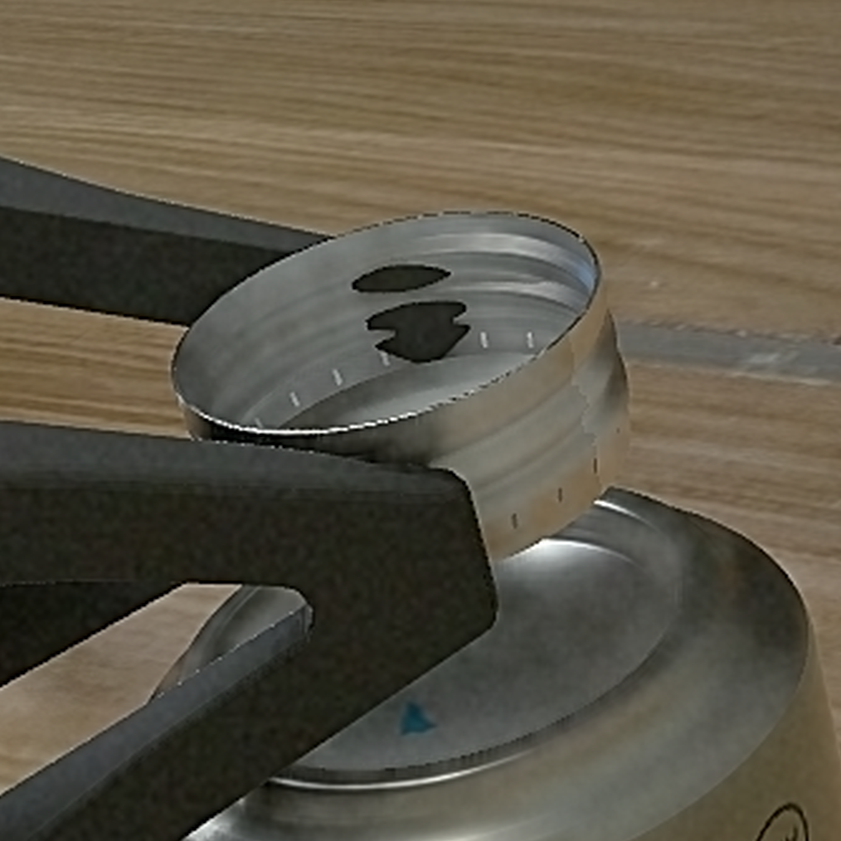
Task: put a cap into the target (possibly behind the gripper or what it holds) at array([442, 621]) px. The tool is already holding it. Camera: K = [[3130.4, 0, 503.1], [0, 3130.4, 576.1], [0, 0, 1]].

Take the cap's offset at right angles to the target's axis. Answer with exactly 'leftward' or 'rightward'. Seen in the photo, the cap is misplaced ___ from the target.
rightward
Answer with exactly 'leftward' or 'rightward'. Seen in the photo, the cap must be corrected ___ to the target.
leftward
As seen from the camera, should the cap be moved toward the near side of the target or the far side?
far
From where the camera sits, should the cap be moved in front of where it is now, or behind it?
behind
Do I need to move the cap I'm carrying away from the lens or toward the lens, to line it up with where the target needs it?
I need to move it away from the lens.
